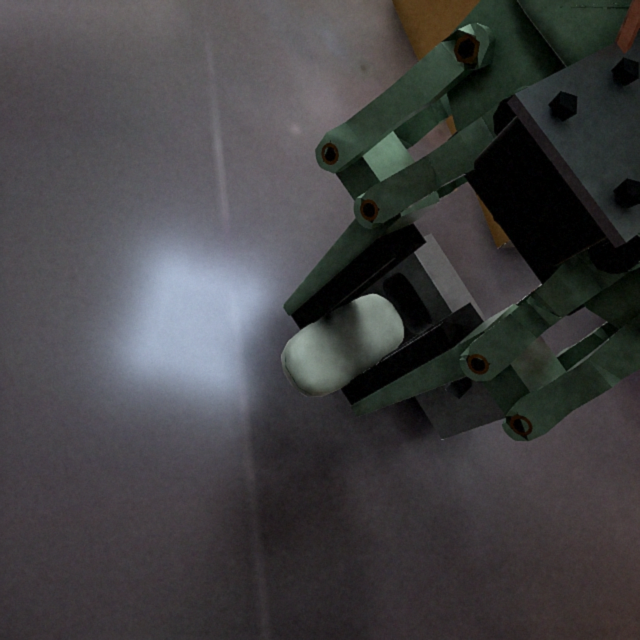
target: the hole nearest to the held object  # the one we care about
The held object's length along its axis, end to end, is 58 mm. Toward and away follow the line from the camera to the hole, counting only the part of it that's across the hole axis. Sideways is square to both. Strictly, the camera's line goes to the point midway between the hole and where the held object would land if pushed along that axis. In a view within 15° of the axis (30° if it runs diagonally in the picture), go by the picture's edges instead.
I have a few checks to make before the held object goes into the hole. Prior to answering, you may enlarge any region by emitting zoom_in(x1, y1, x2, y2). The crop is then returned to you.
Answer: zoom_in(260, 230, 480, 450)
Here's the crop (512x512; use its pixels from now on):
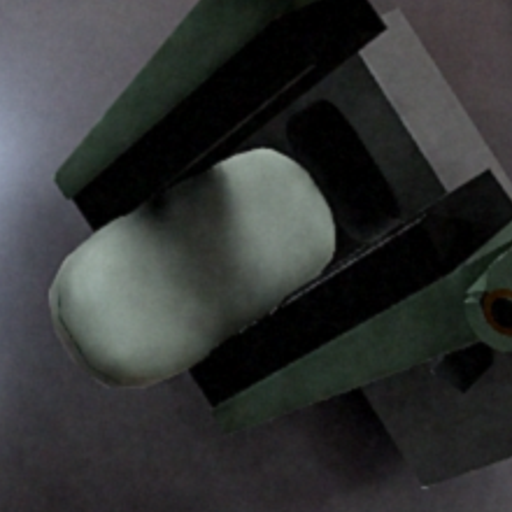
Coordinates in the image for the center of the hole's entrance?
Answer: [341, 171]
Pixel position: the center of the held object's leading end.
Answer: [312, 193]
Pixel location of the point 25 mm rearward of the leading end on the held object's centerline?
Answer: [221, 250]
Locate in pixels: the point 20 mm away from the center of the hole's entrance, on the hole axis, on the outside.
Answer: [279, 210]
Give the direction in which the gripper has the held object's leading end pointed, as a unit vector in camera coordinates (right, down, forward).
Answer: [0.67, -0.37, 0.64]
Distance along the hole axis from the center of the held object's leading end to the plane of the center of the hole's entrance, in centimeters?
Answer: 0.34 cm
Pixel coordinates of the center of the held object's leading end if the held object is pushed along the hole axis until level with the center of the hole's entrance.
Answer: [322, 186]
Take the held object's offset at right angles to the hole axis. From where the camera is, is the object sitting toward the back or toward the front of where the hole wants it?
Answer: back
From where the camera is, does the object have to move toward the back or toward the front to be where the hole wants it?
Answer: front
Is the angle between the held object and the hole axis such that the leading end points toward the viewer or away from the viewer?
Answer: toward
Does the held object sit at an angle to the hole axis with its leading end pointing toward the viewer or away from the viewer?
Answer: toward
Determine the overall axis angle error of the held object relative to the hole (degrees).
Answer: 6
